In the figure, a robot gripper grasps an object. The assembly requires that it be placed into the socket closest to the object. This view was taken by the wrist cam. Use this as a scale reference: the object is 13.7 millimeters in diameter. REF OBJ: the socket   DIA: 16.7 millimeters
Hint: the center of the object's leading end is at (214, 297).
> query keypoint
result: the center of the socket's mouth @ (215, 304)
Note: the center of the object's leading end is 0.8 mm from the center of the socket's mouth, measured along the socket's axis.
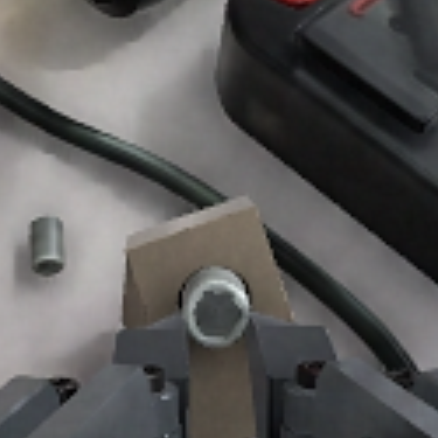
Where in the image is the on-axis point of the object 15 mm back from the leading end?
(216, 312)
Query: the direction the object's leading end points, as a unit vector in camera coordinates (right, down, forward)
[0.01, -0.06, 1.00]
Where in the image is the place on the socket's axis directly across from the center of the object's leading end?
(215, 304)
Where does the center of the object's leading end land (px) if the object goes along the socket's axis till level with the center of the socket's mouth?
(214, 297)
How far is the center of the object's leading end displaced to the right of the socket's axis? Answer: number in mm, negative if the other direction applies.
0
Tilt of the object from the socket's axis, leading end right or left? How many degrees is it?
right, 1.1°
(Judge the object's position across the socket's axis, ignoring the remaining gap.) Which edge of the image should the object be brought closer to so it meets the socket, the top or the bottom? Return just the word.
bottom
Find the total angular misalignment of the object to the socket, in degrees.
2.1°
